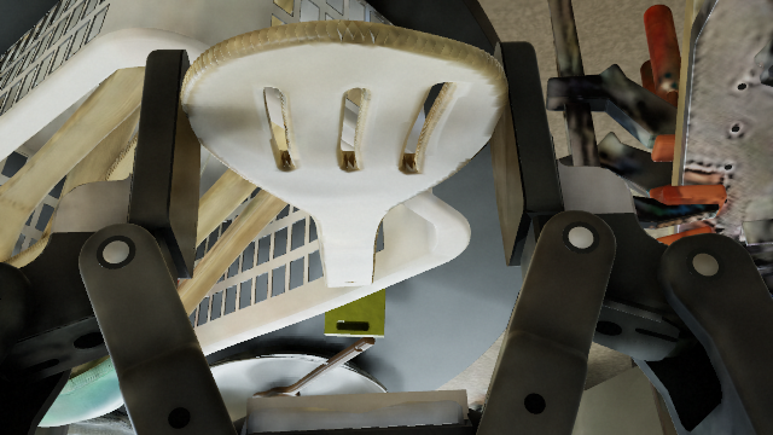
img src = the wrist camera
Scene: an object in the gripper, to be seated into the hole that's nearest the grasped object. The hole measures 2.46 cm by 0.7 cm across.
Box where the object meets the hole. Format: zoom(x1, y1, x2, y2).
zoom(290, 230, 420, 360)
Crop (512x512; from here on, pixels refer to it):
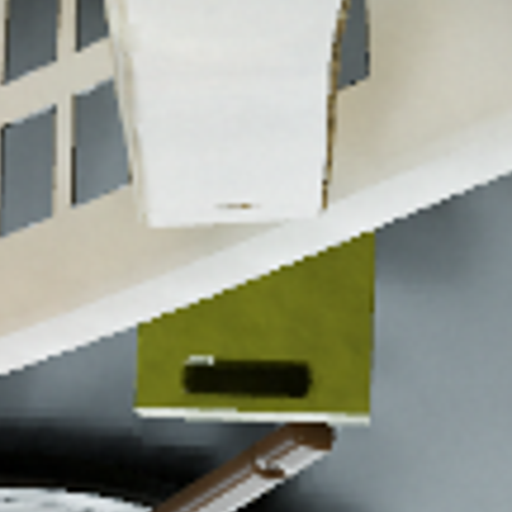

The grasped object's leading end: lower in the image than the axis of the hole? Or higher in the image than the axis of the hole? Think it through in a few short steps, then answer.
Leading end at (230, 199), hole at (246, 377)
Gap along the axis ≈ 220.0 mm
Pushed straight in, it lands at (260, 322)
Its miss has a component of 54.9 px toward the top of the picture
Scale that way ≈ 5.27 px/mm
Offset = 54.9 / 5.27 = 10.4 mm
Answer: Higher

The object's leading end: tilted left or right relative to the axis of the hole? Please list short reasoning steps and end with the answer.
Leading end at (230, 199)
50 mm back along its center line: (234, 145)
If it were straight, that would be at (218, 151)
The difference has a component of 16.1 px right
At about 8.98 px/mm, that's 16.1 / 8.98 = 1.8 mm
Its back end leans asin(1.8 / 50) = 2° that way, so its leading end points left
Answer: Left

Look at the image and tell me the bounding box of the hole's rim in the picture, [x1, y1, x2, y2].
[181, 357, 311, 398]

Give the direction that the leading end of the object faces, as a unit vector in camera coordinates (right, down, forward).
[-0.05, 0.19, 0.98]

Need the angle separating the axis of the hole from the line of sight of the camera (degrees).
3 degrees

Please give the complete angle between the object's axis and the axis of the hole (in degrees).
2 degrees
